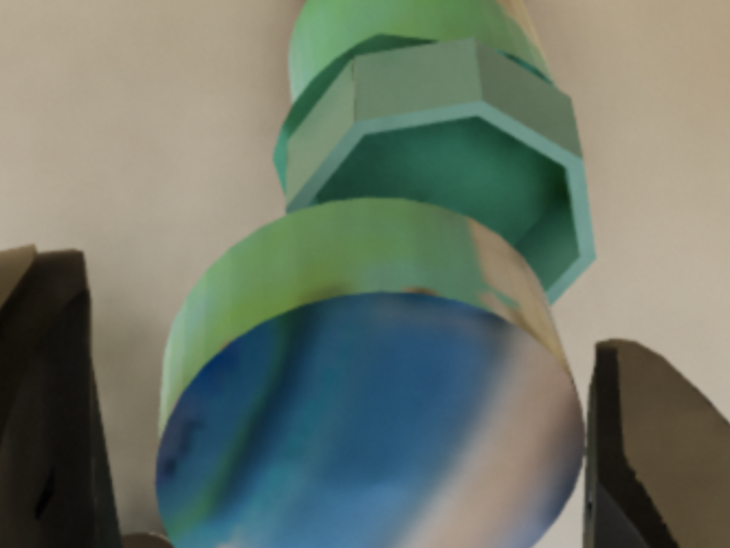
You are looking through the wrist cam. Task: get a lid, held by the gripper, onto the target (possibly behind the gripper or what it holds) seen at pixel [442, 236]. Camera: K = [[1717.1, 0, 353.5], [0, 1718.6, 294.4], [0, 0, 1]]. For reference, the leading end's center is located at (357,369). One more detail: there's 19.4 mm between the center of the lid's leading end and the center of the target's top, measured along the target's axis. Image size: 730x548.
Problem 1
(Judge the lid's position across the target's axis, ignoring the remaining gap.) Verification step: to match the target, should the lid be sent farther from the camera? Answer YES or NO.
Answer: YES

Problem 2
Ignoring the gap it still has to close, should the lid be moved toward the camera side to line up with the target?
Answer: No

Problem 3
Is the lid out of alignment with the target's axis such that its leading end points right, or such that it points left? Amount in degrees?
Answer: 1 degree left

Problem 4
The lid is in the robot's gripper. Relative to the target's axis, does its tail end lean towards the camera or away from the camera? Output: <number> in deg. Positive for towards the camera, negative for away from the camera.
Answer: 6

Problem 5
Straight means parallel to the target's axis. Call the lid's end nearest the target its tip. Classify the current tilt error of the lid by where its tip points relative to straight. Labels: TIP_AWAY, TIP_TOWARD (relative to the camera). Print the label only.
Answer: TIP_AWAY

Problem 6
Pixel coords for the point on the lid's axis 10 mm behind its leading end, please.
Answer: (360,449)

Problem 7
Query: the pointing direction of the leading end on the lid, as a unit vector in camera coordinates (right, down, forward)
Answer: [-0.02, -0.56, 0.83]

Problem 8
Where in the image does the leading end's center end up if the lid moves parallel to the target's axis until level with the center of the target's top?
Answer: (353,221)
